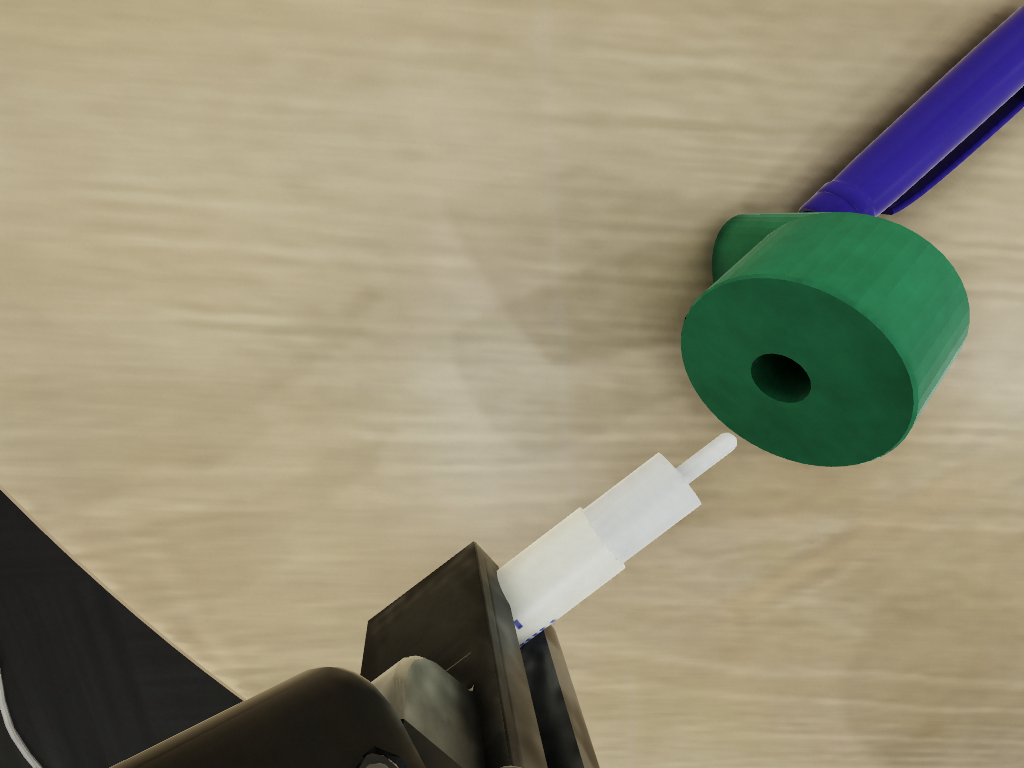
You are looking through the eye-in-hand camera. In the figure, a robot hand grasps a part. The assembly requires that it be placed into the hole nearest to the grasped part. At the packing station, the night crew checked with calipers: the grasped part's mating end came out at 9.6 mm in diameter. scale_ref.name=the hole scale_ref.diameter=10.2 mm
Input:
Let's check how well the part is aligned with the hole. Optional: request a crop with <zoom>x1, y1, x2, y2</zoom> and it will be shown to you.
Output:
<zoom>530, 240, 930, 640</zoom>
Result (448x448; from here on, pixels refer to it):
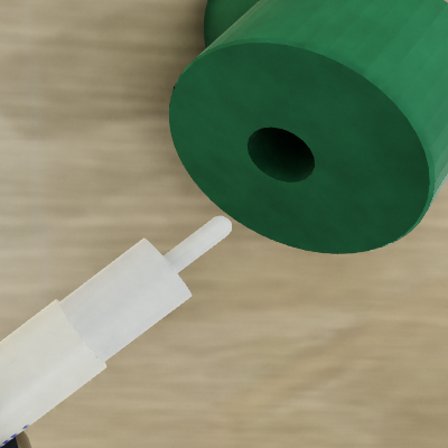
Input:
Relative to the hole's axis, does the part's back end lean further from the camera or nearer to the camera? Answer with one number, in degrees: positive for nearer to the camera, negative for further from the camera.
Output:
-25
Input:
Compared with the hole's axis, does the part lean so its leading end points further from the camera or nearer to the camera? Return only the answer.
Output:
Nearer
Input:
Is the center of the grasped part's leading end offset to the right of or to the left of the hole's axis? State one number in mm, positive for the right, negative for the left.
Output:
0.5
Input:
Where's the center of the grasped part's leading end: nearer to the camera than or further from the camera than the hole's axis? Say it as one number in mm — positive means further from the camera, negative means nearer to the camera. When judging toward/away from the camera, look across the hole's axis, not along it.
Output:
-4.1
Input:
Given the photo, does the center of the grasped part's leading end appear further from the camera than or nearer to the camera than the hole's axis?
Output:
Nearer
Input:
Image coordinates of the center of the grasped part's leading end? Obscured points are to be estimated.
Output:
x=229, y=219
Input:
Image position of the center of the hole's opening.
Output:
x=279, y=155
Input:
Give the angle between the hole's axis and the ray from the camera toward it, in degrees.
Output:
45
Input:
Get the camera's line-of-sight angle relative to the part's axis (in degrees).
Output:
77
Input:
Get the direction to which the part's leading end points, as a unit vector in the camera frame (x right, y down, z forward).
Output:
[0.79, -0.61, -0.04]
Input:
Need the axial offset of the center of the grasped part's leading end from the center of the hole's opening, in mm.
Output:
18.9
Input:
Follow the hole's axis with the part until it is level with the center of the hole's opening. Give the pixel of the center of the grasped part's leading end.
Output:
x=295, y=141
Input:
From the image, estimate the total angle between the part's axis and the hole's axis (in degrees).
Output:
27
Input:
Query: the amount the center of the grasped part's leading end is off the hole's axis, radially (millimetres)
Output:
4.1
